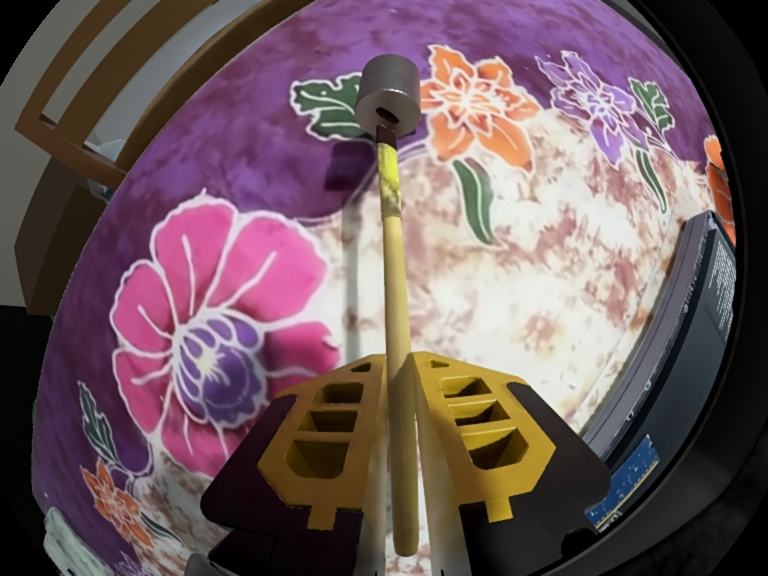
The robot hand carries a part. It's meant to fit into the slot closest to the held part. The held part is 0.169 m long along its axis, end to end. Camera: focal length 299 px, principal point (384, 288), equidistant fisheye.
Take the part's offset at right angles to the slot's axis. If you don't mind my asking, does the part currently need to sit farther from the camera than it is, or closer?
closer
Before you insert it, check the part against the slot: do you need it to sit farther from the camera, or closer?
Closer
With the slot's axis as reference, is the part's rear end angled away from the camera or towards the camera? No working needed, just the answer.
Away
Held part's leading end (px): (385, 128)
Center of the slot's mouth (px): (387, 115)
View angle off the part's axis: 51°
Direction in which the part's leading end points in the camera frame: [-0.05, -0.99, 0.16]
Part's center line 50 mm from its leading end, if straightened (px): (376, 236)
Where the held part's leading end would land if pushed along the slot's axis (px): (386, 126)
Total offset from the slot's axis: 6.0 mm
